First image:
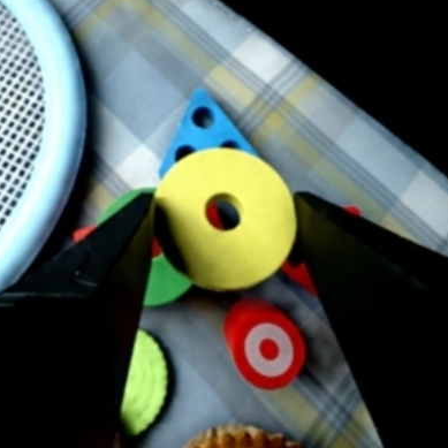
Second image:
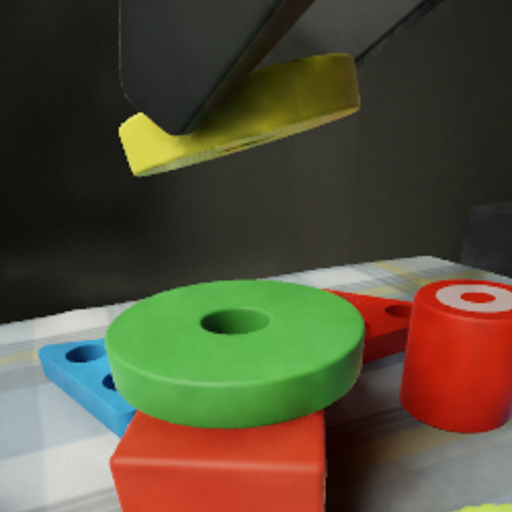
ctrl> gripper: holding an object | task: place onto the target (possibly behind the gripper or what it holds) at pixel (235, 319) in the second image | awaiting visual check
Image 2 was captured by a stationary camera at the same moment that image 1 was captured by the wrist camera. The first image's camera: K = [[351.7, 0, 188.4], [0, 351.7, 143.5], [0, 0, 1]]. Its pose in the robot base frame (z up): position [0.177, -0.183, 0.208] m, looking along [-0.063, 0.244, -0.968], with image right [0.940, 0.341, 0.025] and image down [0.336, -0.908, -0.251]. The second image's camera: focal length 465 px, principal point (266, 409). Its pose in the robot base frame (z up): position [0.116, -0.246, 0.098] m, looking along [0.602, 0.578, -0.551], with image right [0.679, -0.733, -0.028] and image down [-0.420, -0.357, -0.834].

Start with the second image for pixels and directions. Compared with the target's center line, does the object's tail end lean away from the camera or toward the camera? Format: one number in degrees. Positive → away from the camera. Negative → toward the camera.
6.2
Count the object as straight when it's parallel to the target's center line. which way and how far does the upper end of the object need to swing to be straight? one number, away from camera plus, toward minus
-6.2°
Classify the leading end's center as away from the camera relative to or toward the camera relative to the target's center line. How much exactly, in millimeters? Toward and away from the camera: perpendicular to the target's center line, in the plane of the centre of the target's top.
Away, 26.5 mm
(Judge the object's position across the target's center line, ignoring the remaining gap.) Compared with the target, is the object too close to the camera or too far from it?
Too far
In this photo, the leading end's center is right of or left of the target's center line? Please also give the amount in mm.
Right, 3.5 mm
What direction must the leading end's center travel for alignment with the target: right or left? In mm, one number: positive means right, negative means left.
-3.5
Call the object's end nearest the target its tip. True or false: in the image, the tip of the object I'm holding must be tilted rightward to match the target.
False
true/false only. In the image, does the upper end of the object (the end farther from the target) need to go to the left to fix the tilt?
false
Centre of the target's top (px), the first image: (149, 244)
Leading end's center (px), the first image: (222, 218)
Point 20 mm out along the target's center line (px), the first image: (144, 245)
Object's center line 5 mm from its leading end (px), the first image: (223, 214)
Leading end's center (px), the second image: (245, 145)
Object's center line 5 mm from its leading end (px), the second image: (238, 115)
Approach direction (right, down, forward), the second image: [0.03, 0.83, 0.55]
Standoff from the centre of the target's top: 24.3 mm
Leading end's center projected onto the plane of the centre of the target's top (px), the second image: (251, 271)
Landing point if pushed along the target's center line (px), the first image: (214, 221)
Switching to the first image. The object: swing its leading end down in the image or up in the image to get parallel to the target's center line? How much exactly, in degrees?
Up, 14.1°
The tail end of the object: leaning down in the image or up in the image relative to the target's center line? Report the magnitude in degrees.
Up, 14.1°
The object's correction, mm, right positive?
-25.4 mm
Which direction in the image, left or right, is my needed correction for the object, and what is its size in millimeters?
Left, 25.4 mm
